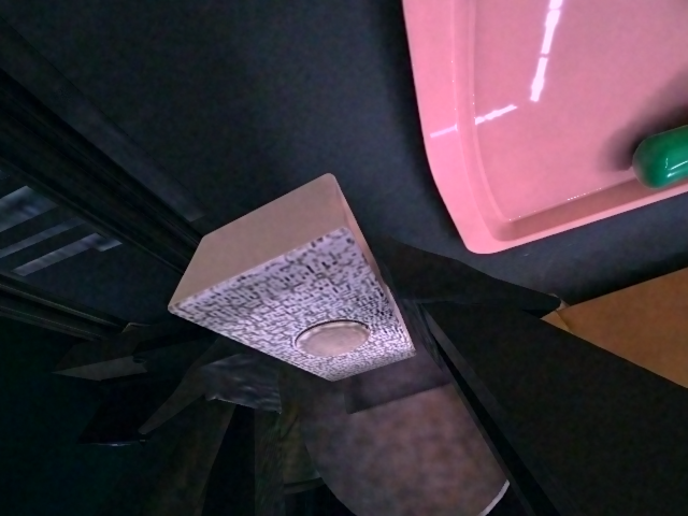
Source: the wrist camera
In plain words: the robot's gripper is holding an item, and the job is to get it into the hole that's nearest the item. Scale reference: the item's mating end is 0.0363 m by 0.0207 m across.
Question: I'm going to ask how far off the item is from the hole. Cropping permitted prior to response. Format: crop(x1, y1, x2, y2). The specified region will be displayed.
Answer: crop(150, 146, 520, 516)
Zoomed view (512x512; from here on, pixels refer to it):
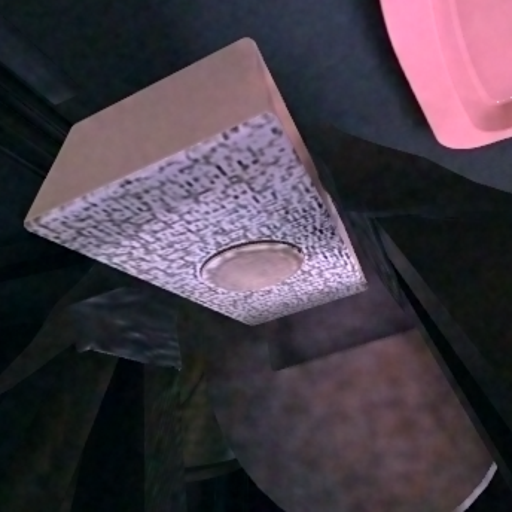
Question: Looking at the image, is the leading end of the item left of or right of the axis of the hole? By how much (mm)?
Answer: 7 mm left
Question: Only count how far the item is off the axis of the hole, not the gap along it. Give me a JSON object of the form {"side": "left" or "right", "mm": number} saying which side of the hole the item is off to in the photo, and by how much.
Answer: {"side": "left", "mm": 7}
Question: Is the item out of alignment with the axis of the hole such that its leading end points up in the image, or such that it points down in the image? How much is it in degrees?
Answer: 0.4 degrees up
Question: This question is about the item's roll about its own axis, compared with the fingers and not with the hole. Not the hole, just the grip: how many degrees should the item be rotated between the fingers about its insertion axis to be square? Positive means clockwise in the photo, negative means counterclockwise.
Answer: -2.5°
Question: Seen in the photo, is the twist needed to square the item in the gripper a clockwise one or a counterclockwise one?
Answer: It's a counterclockwise twist.
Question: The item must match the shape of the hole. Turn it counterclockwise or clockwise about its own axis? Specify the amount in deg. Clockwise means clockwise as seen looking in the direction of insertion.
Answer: 1.1 degrees counterclockwise
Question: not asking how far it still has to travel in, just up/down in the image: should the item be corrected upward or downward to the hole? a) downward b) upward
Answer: a
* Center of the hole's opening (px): (326, 301)
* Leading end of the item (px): (299, 273)
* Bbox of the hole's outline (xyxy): [257, 238, 418, 372]
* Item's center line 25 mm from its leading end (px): (268, 242)
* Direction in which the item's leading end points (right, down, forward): [0.39, 0.61, 0.69]
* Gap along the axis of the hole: 1 mm
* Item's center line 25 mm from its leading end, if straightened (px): (267, 241)
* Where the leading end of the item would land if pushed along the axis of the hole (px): (300, 274)
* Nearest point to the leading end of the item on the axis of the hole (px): (325, 299)
